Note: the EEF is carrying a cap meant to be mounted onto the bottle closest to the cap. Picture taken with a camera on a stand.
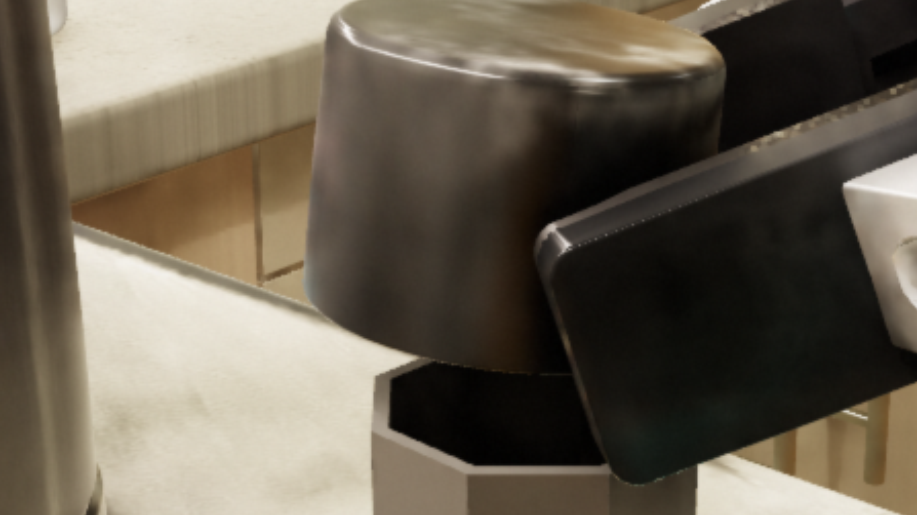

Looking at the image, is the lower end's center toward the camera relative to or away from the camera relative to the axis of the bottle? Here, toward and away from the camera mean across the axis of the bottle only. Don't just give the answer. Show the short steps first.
Lower end at (496,305), bottle at (531,402)
Gap along the axis ≈ 6.3 mm
Pushed straight on, it lands at (496,372)
Its miss has a component of 29.7 px away from the camera
Scale that way ≈ 4.88 px/mm
Offset = 29.7 / 4.88 = 6.1 mm
=> Away
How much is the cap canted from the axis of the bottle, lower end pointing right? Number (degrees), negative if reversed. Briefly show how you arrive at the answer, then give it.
Lower end at (496,305)
20 mm back along its center line: (523,80)
If it were straight, that would be at (495,82)
The difference has a component of 28.0 px right
At about 12.13 px/mm, that's 28.0 / 12.13 = 2.3 mm
Its rear end leans asin(2.3 / 20) = 7° that way, so its lower end points left
=> -7
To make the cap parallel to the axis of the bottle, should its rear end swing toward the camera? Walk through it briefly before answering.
Lower end at (496,305)
20 mm back along its center line: (523,80)
If it were straight, that would be at (495,82)
The difference has a component of 3.9 px away from the camera
At about 3.44 px/mm, that's 3.9 / 3.44 = 1.1 mm
Its rear end leans asin(1.1 / 20) = 3° that way, so its lower end points toward the camera
=> Yes
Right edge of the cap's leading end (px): (696,328)
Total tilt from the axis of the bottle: 7 degrees
